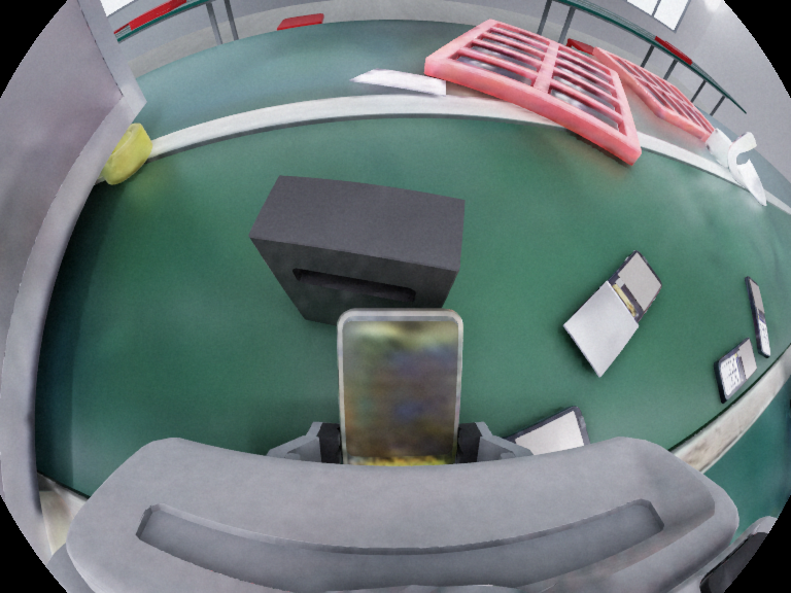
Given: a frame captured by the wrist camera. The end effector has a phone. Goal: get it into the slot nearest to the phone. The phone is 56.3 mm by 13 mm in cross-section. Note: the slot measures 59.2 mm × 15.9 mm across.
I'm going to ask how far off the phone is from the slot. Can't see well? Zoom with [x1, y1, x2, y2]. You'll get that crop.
[240, 160, 590, 510]
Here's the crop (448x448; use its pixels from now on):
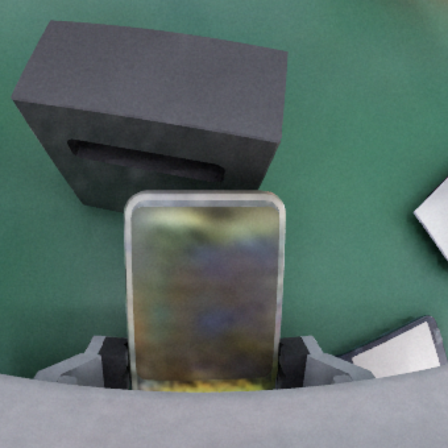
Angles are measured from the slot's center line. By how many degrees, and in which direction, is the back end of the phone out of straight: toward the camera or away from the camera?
23°, away from the camera
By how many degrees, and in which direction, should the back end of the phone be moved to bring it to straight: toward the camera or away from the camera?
23°, toward the camera
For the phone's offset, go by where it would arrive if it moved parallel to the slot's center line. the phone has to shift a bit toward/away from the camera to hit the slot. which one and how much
away, 4 mm
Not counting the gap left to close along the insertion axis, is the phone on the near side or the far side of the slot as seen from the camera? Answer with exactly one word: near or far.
near
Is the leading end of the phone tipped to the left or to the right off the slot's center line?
left
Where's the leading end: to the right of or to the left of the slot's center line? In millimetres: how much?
24 mm right
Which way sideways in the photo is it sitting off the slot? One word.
right
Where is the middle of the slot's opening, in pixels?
(144, 161)
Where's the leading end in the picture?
(205, 190)
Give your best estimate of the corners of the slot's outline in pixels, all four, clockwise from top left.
(63, 137), (226, 166), (222, 183), (74, 157)
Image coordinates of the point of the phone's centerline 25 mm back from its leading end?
(204, 260)
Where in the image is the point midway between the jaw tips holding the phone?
(203, 353)
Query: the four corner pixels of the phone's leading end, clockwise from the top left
(132, 191), (136, 189), (271, 189), (278, 191)
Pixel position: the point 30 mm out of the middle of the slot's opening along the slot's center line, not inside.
(124, 239)
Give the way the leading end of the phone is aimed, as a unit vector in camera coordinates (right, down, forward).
[0.00, -1.00, -0.01]
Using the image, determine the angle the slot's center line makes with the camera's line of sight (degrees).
66
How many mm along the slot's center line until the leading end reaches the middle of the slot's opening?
7 mm
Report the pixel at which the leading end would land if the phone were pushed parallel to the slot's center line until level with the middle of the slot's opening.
(208, 171)
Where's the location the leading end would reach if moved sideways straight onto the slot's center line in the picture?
(139, 179)
